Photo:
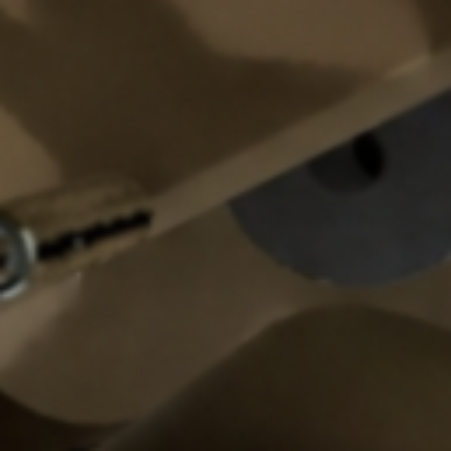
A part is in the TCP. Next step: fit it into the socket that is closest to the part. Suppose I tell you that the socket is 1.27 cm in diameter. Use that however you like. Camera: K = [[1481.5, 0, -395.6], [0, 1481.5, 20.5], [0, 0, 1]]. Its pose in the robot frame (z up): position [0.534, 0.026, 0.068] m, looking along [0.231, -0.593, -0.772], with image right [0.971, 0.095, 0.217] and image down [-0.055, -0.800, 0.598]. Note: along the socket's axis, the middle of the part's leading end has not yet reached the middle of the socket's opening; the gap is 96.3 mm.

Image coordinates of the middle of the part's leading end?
(146, 200)

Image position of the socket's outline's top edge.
(343, 122)

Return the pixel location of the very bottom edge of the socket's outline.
(344, 194)

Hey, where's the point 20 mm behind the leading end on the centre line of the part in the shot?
(85, 220)

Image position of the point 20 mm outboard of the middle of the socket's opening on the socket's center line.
(310, 165)

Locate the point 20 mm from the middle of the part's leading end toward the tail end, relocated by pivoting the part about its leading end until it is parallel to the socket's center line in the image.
(81, 213)

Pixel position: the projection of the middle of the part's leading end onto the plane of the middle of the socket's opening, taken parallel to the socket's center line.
(352, 156)

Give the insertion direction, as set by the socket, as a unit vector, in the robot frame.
[0.81, -0.40, -0.44]

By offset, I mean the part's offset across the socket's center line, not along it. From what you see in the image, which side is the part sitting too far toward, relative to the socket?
The right

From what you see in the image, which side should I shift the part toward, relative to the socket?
The left

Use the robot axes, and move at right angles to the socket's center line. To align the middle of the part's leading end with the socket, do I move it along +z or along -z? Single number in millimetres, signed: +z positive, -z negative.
-1

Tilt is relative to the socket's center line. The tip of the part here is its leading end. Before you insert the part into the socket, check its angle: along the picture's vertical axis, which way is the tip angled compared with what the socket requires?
Up

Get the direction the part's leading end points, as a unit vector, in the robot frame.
[0.79, -0.38, -0.47]
